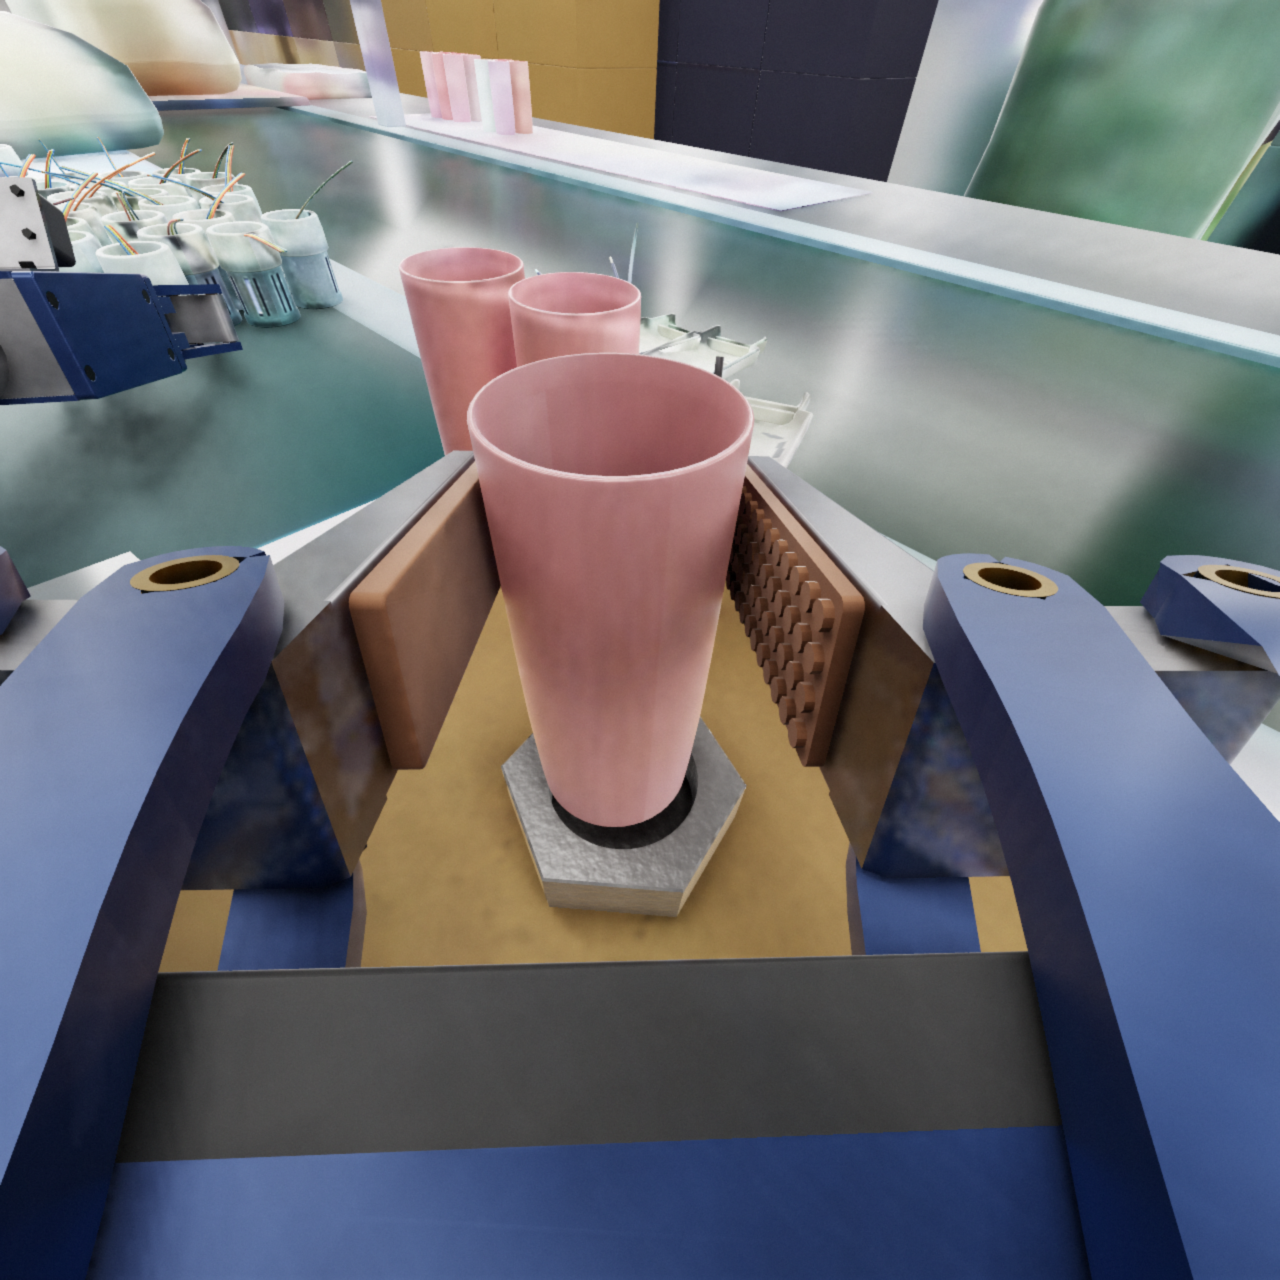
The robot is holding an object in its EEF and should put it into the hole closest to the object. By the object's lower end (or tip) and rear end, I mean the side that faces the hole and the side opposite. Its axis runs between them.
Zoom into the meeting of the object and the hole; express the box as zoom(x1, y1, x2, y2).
zoom(300, 280, 990, 970)
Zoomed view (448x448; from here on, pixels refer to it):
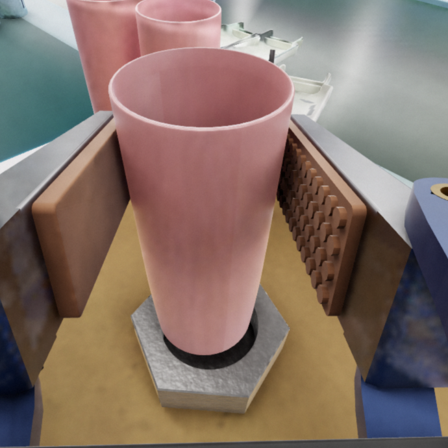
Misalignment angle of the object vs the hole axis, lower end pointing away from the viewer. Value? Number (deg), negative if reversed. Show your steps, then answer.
Lower end at [204, 312]
50 mm back along its center line: [204, 223]
If it were straight, that would be at [205, 225]
The difference has a component of 2.4 px away from the viewer
At about 2.48 px/mm, that's 2.4 / 2.48 = 1.0 mm
Its rear end leans asin(1.0 / 50) = 1° that way, so its lower end points toward the viewer
So: -1
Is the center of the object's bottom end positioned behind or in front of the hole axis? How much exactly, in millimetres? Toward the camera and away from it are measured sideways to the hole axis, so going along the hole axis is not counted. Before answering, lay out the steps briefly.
Lower end at [204, 312], hole at [209, 321]
Gap along the axis ≈ 0.4 mm
Pushed straight in, it lands at [204, 313]
Its miss has a component of 8.0 px away from the viewer
Scale that way ≈ 2.29 px/mm
Offset = 8.0 / 2.29 = 3.5 mm
So: Behind, 3.5 mm
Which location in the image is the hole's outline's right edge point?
[258, 321]
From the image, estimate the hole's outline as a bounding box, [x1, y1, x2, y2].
[161, 280, 258, 369]
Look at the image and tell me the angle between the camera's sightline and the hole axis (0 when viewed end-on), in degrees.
28°
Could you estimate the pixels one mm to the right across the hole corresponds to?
2.6
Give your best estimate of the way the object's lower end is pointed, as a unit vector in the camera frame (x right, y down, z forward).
[-0.03, 0.68, 0.73]
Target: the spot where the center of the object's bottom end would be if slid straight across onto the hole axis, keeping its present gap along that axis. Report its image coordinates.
[209, 320]
